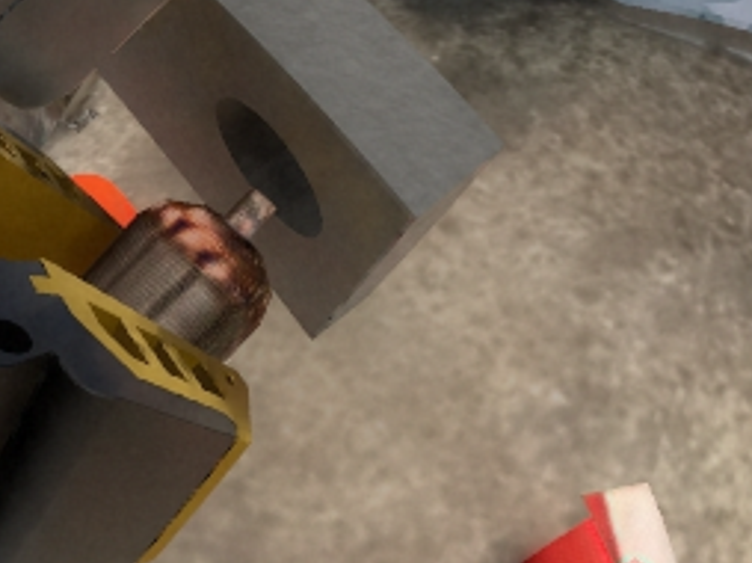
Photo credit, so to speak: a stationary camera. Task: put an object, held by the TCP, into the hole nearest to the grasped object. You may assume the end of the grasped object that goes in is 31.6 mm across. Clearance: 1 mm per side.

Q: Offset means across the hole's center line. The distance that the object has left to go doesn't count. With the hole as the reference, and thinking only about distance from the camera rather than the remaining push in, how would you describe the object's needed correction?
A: Closer to the camera

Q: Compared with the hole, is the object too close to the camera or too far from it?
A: Too far

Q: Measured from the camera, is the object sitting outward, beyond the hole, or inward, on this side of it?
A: Outward

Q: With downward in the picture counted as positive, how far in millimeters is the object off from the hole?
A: +4.4 mm

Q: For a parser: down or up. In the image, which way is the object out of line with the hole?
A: down

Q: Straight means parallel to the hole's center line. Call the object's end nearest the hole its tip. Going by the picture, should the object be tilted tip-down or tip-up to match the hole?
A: tip-down

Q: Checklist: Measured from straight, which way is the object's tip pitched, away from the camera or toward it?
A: The tip is pitched 16° toward the camera.

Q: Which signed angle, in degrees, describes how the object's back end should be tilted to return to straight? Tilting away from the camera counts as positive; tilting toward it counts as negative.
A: -16°

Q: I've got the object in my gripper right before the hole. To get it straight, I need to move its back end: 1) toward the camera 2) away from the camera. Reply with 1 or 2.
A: 1
